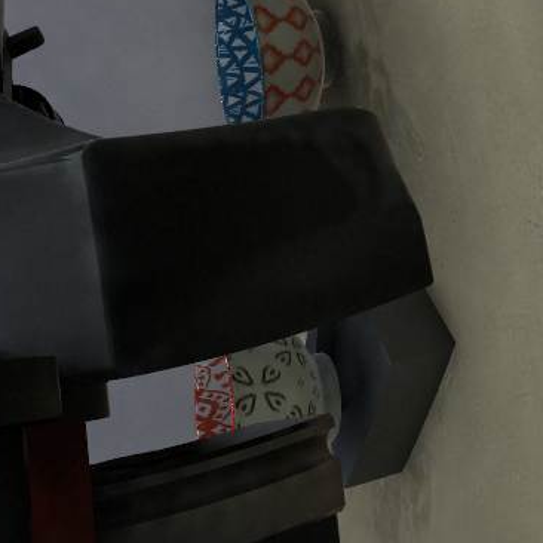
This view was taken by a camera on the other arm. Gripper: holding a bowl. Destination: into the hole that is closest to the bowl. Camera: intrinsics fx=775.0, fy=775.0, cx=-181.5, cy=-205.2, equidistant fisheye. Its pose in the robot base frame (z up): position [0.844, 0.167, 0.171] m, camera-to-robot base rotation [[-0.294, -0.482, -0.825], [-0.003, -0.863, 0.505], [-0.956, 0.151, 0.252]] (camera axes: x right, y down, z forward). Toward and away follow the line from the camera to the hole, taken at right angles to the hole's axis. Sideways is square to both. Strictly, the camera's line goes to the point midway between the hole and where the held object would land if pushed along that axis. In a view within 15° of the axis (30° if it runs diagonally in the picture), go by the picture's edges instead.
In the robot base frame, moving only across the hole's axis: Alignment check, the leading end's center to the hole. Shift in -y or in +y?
+y

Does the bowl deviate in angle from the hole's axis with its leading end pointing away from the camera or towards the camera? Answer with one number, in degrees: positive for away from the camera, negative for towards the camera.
-1

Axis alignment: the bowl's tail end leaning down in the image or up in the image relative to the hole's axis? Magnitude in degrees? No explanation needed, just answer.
0°

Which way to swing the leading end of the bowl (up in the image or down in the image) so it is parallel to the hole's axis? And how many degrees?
0°

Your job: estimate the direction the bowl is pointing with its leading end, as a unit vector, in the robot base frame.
[0.01, 0.00, -1.00]

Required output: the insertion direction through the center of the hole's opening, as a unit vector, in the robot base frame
[0.00, 0.00, -1.00]

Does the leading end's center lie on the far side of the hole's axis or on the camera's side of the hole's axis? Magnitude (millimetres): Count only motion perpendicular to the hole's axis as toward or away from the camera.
Hard to tell from this view: probably between 21.0 mm to the camera's side and 10.0 mm to the camera's side. A closer look or another angle would help.
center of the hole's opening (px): (333, 362)
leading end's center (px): (327, 397)
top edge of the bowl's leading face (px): (322, 352)
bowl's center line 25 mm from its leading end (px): (278, 408)
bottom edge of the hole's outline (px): (338, 416)
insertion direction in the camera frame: [0.96, -0.15, -0.25]
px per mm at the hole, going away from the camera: 0.6
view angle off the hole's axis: 72°
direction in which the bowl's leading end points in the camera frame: [0.95, -0.16, -0.26]
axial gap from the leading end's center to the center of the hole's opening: 11.0 mm
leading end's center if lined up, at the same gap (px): (313, 367)
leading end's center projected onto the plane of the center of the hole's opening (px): (347, 392)
